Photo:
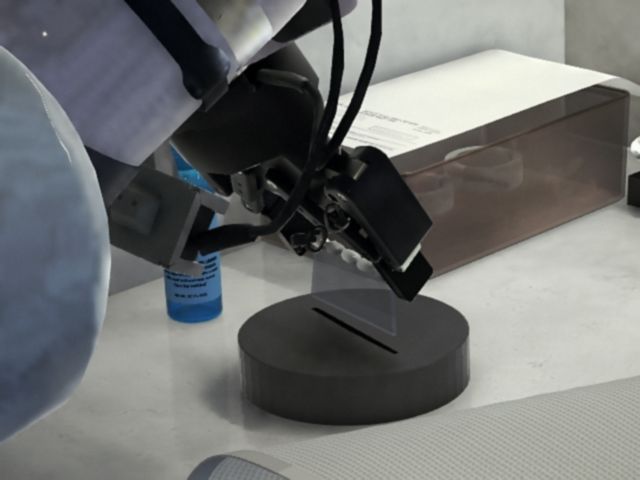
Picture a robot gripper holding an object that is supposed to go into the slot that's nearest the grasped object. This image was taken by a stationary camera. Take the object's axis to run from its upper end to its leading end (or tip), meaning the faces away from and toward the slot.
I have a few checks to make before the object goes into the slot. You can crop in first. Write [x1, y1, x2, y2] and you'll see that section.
[260, 240, 440, 420]
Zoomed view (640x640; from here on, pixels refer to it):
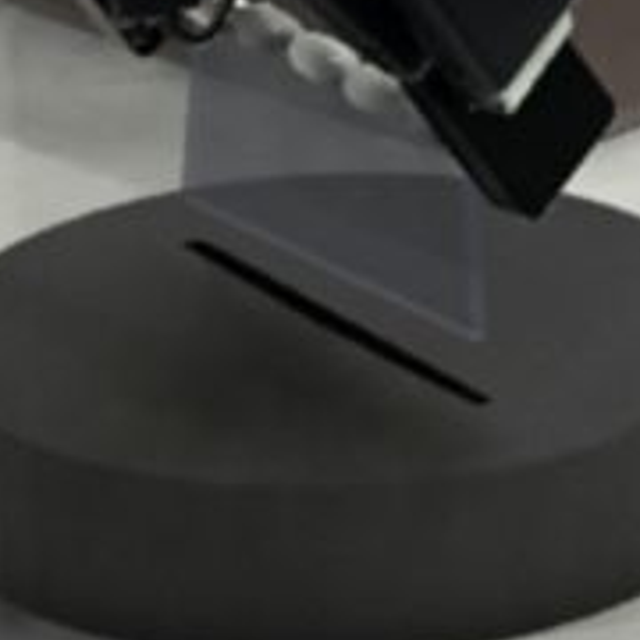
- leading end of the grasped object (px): (328, 268)
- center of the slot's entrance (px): (331, 321)
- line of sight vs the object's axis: 70 degrees
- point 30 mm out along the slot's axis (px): (322, 125)
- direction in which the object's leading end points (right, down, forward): [0.03, 0.95, 0.31]
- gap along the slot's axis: 0.008 m
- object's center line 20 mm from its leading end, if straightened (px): (323, 137)
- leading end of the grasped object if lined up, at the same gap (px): (329, 270)
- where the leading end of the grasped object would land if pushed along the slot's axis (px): (331, 319)
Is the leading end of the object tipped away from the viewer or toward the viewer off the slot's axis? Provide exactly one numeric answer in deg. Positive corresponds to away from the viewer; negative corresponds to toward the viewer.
-2
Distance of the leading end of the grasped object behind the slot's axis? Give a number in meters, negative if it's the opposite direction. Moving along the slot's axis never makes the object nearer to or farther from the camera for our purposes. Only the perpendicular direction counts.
0.001
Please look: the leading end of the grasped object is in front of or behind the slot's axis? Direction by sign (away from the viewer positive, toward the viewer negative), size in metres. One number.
0.001
